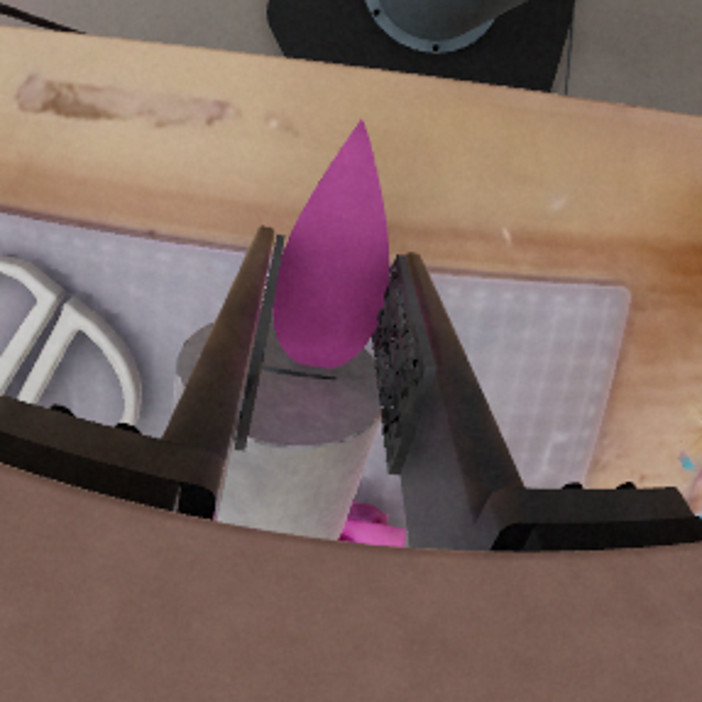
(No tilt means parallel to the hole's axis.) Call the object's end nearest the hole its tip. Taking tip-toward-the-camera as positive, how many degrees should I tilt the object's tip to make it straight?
-2 degrees
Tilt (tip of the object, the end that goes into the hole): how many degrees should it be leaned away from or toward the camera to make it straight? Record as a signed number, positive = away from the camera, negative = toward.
2°
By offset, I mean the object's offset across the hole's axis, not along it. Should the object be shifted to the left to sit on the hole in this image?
Yes
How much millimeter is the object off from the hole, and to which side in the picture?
7.4 mm to the right
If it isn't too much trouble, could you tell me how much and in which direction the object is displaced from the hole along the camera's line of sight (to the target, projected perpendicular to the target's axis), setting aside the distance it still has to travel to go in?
1.8 mm away from the camera
